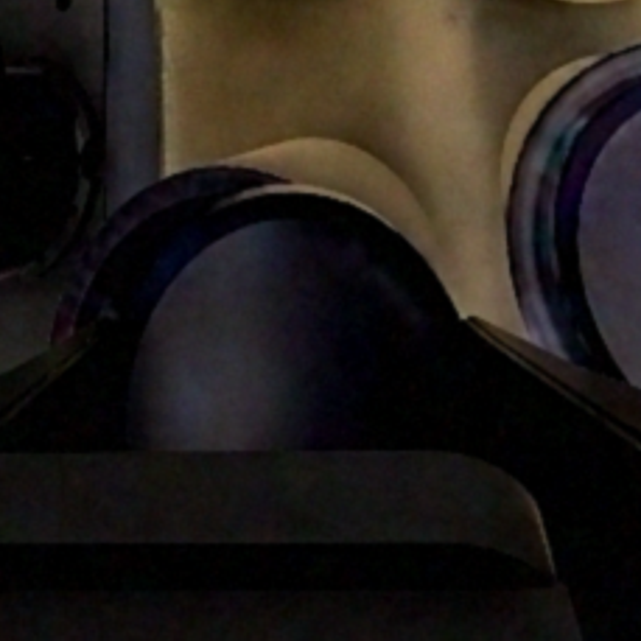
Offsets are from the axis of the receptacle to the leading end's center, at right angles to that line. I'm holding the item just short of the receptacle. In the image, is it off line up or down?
up
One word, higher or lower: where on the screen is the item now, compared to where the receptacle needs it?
higher
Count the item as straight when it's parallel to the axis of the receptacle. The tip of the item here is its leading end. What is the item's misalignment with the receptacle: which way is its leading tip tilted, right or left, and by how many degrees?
Left, 14 degrees
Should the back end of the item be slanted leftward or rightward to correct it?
It should be slanted leftward.
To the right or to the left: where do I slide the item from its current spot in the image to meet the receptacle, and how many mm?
To the left, 15.3 mm
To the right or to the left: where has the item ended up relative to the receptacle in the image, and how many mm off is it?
To the right, 15.3 mm
